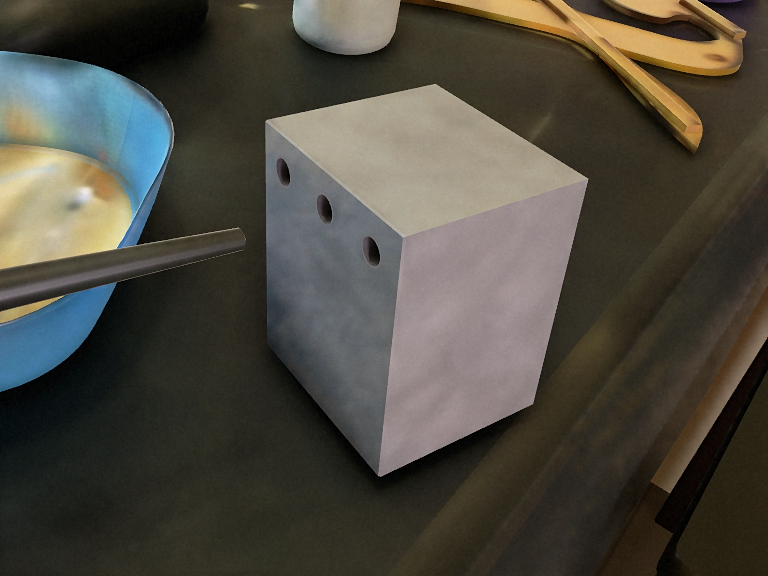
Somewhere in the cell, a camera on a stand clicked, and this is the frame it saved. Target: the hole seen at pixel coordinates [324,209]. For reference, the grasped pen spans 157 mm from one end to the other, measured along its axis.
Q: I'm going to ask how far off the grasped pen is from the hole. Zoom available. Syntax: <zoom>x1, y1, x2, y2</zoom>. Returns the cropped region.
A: <zoom>20, 20, 390, 390</zoom>
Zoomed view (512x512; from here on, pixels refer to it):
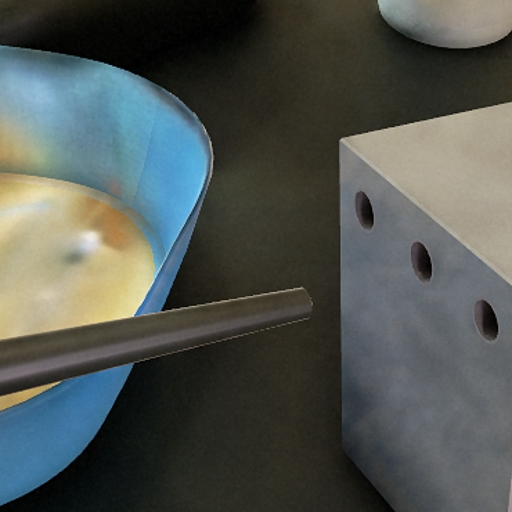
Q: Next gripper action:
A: Swing the grasped pen's back end 4° toward the bottom of the picture and 3° away from the viewer, pivoting on its leading end. Move the grasped pen 1.1 mm toward the top of the picture and 7.7 mm away from the viewer. Then push it straight in.
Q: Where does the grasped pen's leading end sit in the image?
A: (311, 301)
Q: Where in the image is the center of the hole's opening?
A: (421, 262)
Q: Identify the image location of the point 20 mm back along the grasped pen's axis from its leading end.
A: (158, 334)
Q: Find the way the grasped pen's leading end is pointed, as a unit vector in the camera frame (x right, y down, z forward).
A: [0.81, -0.22, 0.55]
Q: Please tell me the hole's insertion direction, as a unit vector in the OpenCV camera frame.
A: [0.82, -0.29, 0.49]
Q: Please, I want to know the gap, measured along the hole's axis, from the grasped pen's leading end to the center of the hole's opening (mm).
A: 20.4
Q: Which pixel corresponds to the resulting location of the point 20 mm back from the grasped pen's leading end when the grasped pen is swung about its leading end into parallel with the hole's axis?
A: (158, 345)
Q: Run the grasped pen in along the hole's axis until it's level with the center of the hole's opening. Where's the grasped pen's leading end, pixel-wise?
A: (448, 262)
